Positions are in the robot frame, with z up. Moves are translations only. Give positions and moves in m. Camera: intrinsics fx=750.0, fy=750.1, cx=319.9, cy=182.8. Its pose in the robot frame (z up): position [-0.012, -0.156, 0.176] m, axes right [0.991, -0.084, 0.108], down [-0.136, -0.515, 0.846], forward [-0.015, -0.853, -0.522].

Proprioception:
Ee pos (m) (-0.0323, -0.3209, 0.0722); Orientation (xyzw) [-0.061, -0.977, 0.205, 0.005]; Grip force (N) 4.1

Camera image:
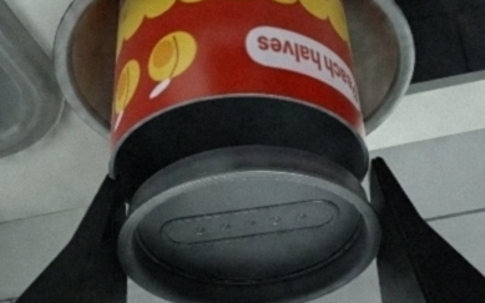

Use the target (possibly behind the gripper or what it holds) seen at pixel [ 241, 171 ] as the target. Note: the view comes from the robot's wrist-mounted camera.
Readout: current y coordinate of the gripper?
-0.3209 m
